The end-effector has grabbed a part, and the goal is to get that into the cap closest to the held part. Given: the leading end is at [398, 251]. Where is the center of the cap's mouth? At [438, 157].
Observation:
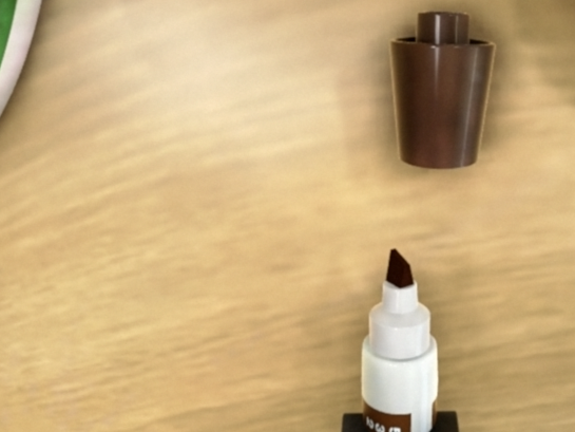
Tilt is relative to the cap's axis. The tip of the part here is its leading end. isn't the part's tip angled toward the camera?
no

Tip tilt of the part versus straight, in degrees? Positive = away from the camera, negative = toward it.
+6°

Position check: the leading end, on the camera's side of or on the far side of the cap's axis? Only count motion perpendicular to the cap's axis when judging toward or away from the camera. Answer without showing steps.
camera's side

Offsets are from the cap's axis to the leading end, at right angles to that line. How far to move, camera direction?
8.9 mm away from the camera.

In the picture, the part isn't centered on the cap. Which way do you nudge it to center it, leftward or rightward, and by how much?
Rightward, 7.4 mm

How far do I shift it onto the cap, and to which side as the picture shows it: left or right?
7.4 mm to the right

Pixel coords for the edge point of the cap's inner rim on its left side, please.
[402, 156]

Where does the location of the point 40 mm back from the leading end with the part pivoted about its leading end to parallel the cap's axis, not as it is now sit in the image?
[400, 402]

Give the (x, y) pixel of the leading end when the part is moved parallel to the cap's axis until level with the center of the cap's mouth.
[398, 171]

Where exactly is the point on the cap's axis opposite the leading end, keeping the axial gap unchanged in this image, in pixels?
[435, 232]

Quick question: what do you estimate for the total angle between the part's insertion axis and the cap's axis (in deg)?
6°
